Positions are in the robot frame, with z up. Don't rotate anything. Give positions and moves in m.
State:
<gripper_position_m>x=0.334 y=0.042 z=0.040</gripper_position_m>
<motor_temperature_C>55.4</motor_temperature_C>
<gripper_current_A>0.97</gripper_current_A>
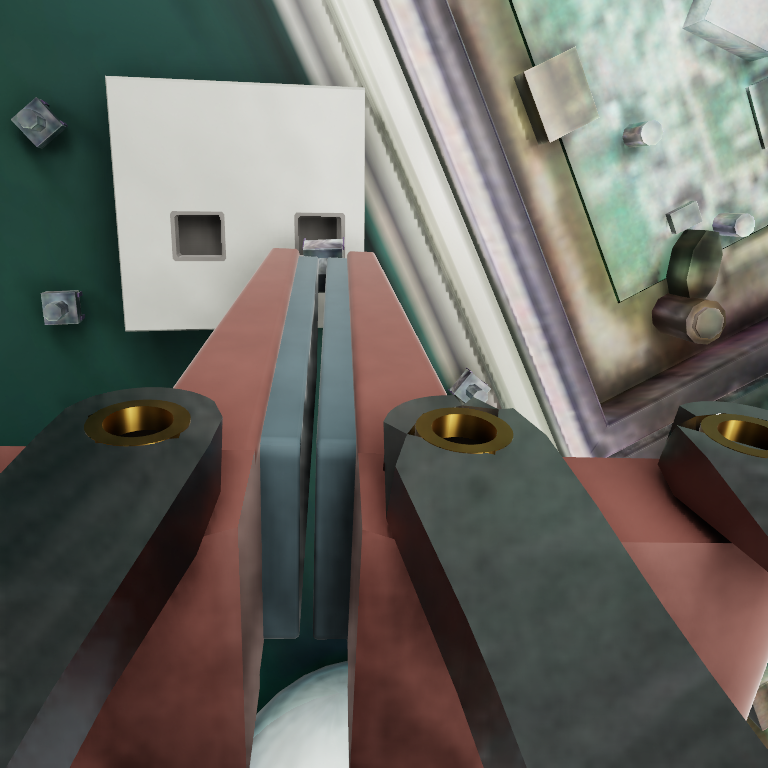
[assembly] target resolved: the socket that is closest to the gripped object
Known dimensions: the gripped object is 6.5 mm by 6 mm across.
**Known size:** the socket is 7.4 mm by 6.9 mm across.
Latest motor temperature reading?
55.4 C
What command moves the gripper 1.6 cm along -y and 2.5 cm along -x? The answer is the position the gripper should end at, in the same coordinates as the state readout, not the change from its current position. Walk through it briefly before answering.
Now at x=0.334 y=0.042 z=0.040
Move by x=-0.025 y=-0.016 z=0.000
x: 0.334 - 0.025 = 0.309
y: 0.042 - 0.016 = 0.026
z: 0.040 + 0.000 = 0.040
So: x=0.309 y=0.026 z=0.040
